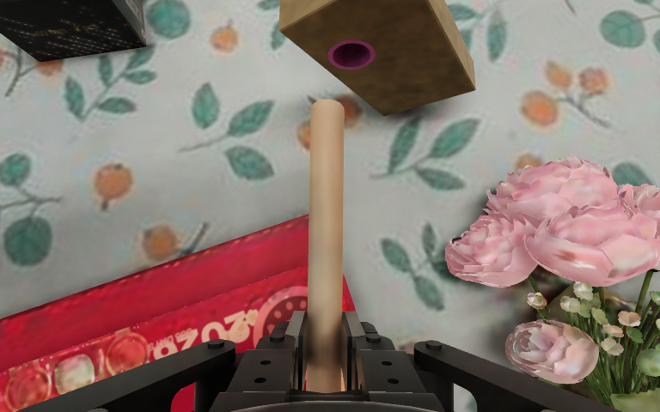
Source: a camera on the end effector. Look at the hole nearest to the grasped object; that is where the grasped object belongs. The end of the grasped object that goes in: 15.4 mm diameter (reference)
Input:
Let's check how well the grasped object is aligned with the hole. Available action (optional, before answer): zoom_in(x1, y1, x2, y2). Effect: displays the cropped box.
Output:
zoom_in(200, 0, 510, 310)
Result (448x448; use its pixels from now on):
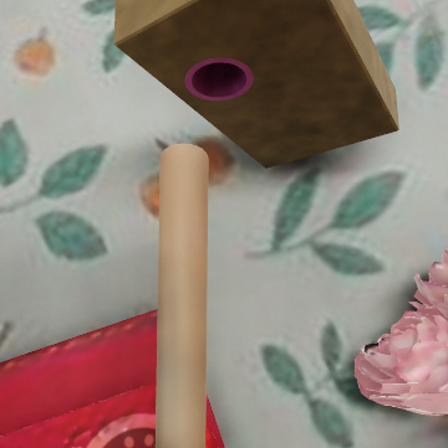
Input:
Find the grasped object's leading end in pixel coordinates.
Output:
(184,146)
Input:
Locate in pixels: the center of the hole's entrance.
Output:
(218,80)
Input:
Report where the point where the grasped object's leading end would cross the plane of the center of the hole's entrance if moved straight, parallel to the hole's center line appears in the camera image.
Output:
(184,61)
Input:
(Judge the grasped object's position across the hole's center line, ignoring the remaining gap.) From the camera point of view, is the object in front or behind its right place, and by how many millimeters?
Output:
In front, 10.7 mm
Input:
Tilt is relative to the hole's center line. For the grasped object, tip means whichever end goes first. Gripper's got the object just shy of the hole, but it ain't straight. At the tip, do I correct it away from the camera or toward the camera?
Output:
Away
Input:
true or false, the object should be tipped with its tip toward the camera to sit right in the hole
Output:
false
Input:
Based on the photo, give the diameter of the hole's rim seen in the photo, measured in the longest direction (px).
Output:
55
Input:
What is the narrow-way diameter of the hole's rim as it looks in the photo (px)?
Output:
34
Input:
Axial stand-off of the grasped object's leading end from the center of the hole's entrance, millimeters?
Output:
30.7 mm
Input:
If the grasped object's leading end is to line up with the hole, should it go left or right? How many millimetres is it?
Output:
11.6 mm right
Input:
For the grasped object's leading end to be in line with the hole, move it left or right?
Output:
Right
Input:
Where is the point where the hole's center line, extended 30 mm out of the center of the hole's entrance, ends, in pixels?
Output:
(219,159)
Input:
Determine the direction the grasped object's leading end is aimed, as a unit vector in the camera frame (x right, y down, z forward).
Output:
[0.01, -1.00, 0.06]
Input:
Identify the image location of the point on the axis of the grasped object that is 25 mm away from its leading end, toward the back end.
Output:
(183,224)
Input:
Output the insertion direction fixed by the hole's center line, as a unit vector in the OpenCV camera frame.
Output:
[0.00, -0.98, 0.19]
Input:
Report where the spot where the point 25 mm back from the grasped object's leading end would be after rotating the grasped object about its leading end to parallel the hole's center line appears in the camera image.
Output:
(184,221)
